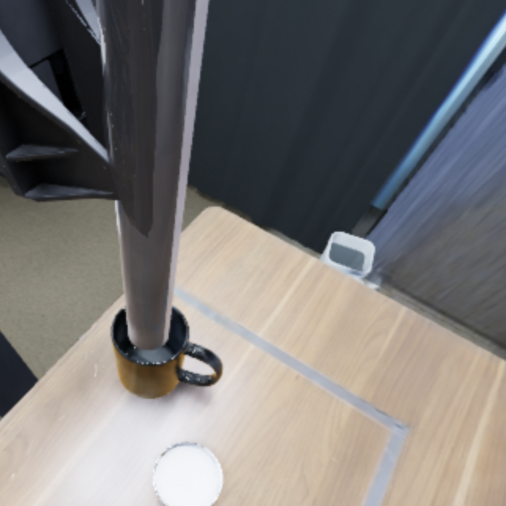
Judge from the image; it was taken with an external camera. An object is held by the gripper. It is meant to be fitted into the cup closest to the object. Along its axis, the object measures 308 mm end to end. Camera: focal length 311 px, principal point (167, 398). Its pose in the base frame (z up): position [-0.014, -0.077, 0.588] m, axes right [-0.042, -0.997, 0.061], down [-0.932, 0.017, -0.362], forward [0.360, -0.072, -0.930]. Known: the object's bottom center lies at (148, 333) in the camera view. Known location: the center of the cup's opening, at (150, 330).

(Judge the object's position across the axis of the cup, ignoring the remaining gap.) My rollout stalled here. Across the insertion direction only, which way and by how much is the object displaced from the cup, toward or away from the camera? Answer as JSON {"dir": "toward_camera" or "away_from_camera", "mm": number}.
{"dir": "toward_camera", "mm": 6}
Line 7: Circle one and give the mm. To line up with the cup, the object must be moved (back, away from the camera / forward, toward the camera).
Back, away from the camera, 6 mm
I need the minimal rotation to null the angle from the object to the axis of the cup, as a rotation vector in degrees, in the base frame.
[0, 0, 0]
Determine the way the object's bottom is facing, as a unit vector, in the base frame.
[0.00, 0.00, -1.00]
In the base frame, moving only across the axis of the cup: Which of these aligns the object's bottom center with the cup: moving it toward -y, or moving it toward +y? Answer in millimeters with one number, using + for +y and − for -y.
-2
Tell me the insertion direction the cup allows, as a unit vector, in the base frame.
[0.00, 0.00, -1.00]
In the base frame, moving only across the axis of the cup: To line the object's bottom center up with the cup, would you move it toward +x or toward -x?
+x
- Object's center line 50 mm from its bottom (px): (148, 305)
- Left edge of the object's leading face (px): (128, 332)
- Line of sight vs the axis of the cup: 34 degrees
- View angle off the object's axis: 33 degrees
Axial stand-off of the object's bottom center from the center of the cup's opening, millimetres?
Unclear at this size: roughly 0 to 33 mm. A closer look would help.
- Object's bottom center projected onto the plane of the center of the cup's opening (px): (148, 334)
